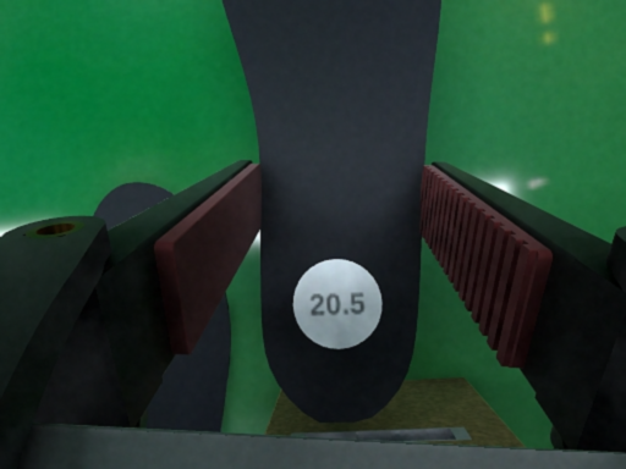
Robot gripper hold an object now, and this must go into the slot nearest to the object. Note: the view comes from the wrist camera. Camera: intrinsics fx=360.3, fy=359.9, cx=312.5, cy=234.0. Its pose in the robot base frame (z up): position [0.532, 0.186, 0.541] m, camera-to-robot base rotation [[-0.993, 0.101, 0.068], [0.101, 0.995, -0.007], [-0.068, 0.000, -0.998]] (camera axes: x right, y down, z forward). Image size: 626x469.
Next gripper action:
Move the object 11.4 mm right and 5.3 mm away from the camera. Then slide it straight in.

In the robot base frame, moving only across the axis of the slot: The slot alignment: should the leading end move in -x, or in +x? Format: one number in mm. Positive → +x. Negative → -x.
-11.5

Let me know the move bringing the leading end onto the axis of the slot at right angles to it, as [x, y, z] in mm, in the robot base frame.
[-11.5, 0.3, -5.0]

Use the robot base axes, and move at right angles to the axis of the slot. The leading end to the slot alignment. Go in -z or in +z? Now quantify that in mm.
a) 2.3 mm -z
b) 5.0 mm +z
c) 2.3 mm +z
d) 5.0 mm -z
d

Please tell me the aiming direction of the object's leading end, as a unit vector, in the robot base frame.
[0.03, 1.00, -0.02]

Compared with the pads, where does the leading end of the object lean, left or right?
Right

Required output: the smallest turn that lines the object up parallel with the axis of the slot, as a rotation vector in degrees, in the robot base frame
[1, 0, 0]
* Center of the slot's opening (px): (377, 436)
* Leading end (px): (343, 419)
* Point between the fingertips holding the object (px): (339, 194)
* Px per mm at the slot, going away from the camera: 1.6
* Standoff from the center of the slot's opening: 9.0 mm
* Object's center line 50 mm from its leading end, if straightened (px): (332, 273)
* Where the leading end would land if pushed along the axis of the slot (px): (345, 445)
